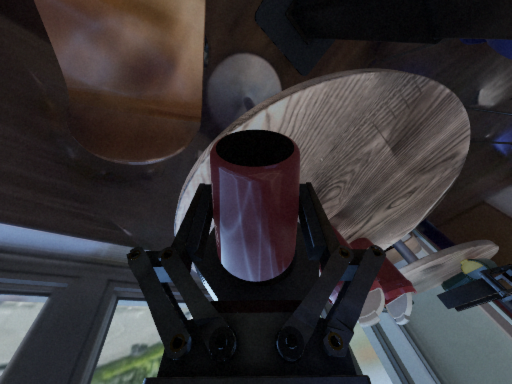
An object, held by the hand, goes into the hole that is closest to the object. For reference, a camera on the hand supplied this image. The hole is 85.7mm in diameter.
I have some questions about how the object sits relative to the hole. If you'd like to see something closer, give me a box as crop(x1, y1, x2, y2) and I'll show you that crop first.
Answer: crop(110, 80, 390, 360)
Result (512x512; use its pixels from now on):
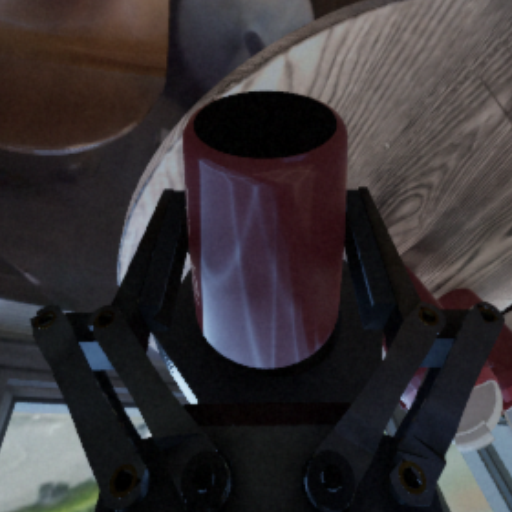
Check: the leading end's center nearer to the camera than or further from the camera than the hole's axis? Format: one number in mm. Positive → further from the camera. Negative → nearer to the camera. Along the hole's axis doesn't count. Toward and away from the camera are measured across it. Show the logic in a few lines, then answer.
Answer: Leading end at x=267, y=295, hole at x=276, y=309
Gap along the axis ≈ 26.8 mm
Pushed straight in, it lands at x=265, y=319
Its miss has a component of 11.7 px nearer to the camera
Scale that way ≈ 1.38 px/mm
Offset = 11.7 / 1.38 = 8.5 mm
Answer: -8.5
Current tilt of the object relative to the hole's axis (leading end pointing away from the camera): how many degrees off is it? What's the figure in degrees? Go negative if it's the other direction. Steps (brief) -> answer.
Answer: Leading end at x=267, y=295
50 mm back along its center line: x=266, y=237
If it were straight, that would be at x=271, y=237
The difference has a component of 1.0 px nearer to the camera
At about 1.48 px/mm, that's 1.0 / 1.48 = 0.7 mm
Its rear end leans asin(0.7 / 50) = 1° that way, so its leading end points further from the camera
Answer: +1
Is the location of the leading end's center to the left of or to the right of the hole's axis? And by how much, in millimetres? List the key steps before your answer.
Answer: Leading end at x=267, y=295, hole at x=276, y=309
Gap along the axis ≈ 26.8 mm
Pushed straight in, it lands at x=265, y=319
Its miss has a component of 10.2 px to the left
Scale that way ≈ 1.53 px/mm
Offset = 10.2 / 1.53 = 6.7 mm
Answer: 6.7 mm left
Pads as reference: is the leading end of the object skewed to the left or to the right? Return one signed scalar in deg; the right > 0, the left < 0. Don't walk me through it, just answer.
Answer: 0
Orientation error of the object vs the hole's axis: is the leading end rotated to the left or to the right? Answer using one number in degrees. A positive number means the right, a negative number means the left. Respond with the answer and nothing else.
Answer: +3
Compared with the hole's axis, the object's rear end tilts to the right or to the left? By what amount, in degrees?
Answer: 3° left
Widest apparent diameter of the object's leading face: 143 px
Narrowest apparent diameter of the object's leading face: 125 px
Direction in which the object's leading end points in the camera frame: [0.01, 0.75, 0.66]
